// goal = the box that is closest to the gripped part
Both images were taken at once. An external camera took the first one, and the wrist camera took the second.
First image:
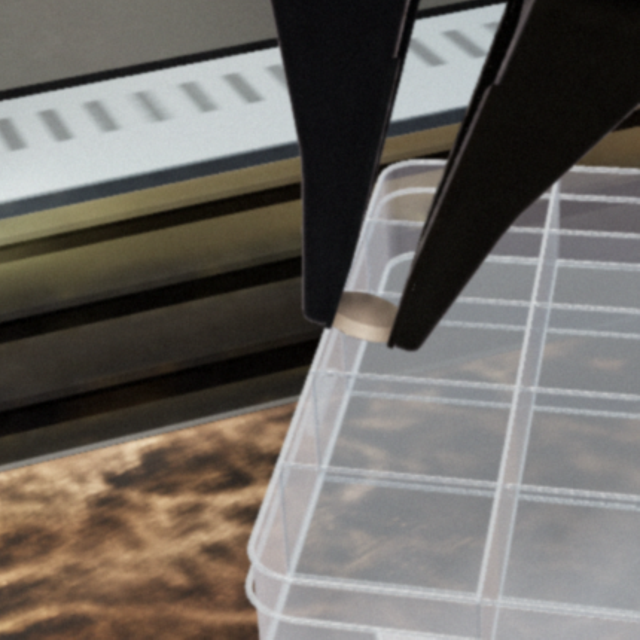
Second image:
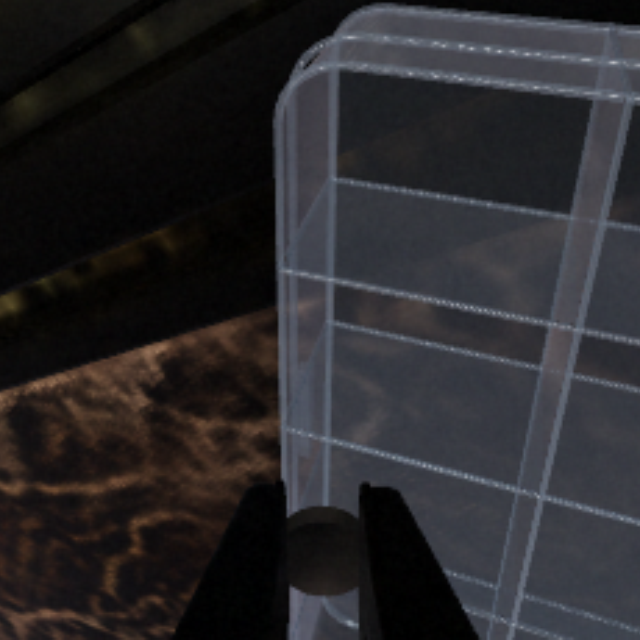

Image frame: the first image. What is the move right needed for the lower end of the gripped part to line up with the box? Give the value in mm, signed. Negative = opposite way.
9.7
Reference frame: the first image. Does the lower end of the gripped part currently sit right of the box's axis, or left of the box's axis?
left
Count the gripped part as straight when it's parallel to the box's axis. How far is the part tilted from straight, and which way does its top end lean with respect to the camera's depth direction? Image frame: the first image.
7 degrees, top end away from the camera
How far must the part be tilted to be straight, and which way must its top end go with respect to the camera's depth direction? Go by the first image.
7 degrees, top end toward the camera
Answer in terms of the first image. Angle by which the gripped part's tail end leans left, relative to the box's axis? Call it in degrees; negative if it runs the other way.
-16
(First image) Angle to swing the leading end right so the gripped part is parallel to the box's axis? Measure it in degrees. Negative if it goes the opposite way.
16
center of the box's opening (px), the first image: (424, 337)
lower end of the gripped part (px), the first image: (361, 330)
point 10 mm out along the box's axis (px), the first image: (423, 281)
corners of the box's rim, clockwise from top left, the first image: (342, 293), (530, 305), (515, 385), (314, 370)
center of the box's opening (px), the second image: (399, 527)
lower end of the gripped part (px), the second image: (323, 535)
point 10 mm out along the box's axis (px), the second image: (384, 607)
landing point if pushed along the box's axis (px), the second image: (327, 519)
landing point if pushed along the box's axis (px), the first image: (361, 341)
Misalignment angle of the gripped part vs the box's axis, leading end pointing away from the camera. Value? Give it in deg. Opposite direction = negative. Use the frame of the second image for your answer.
11
